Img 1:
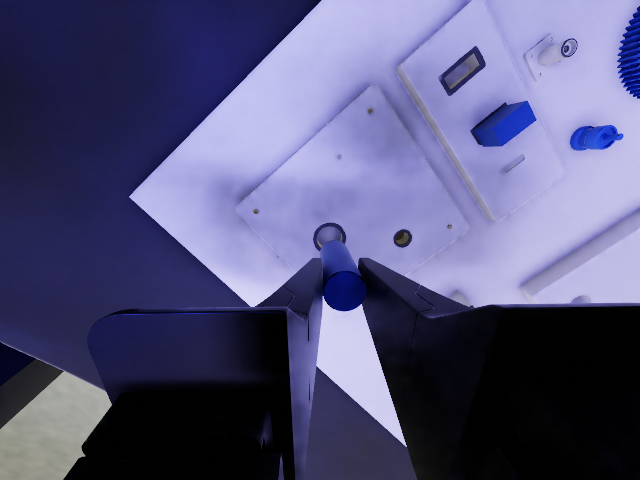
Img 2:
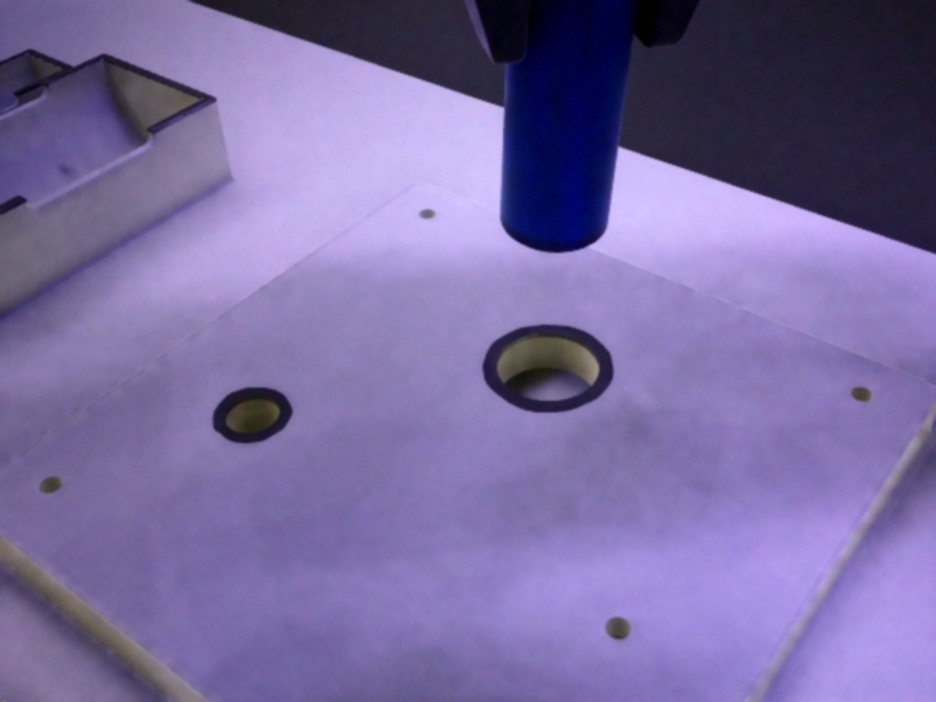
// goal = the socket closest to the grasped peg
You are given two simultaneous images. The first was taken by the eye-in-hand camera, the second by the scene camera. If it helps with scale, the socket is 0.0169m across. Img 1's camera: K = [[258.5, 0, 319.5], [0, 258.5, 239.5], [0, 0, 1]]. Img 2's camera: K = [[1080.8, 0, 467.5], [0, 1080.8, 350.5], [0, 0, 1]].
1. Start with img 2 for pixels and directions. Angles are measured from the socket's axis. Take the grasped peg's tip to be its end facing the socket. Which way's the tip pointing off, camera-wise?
Away from the camera.
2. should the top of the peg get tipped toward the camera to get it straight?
no
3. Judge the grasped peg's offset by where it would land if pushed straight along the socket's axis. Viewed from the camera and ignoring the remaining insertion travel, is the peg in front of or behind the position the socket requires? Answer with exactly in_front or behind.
in_front
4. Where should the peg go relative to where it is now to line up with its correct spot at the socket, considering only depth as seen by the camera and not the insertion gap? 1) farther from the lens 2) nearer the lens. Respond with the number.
1
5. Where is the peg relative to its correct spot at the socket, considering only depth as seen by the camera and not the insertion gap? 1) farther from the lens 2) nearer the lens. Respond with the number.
2
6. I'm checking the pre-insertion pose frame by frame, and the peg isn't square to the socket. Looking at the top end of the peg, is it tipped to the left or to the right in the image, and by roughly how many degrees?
To the right, about 3°
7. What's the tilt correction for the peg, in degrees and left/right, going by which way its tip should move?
3° right
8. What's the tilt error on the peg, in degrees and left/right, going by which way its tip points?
3° left
